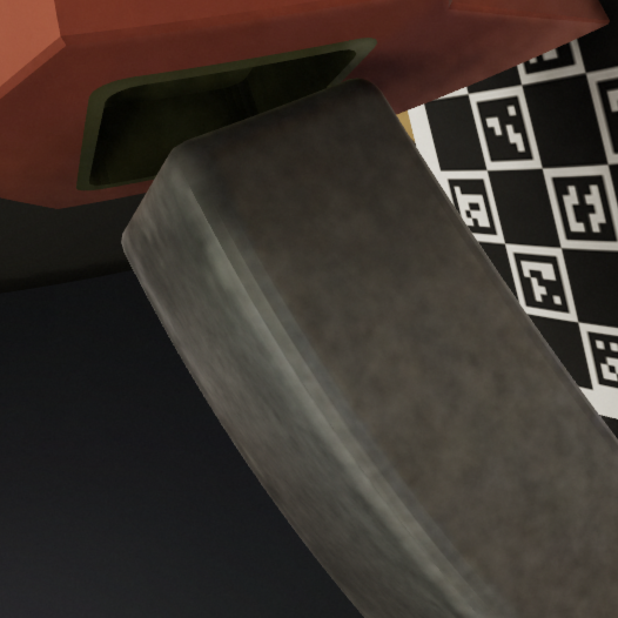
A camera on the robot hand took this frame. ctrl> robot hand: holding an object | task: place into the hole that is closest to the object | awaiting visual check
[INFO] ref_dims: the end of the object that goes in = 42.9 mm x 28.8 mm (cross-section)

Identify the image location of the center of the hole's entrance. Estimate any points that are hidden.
[205, 130]
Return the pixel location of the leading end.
[226, 161]
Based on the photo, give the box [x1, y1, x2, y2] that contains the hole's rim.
[87, 43, 367, 188]
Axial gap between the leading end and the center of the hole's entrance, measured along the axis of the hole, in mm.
5.3 mm
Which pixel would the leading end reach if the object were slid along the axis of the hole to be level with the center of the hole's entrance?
[214, 124]
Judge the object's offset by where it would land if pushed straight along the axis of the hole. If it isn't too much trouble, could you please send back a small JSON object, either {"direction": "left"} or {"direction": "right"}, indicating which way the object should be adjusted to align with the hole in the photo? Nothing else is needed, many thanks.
{"direction": "left"}
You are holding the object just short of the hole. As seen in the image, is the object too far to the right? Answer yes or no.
Yes
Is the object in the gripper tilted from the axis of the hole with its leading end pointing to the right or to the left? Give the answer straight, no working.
Left
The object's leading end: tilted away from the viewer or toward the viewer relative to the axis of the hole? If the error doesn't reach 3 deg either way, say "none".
none
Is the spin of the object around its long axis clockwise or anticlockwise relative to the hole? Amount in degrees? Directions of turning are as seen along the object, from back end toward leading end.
3 deg clockwise
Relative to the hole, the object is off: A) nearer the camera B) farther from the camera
A
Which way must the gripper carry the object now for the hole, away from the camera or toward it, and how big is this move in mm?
Away from the camera, 1.4 mm.
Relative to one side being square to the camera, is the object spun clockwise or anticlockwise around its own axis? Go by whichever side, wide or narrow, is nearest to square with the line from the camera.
Clockwise
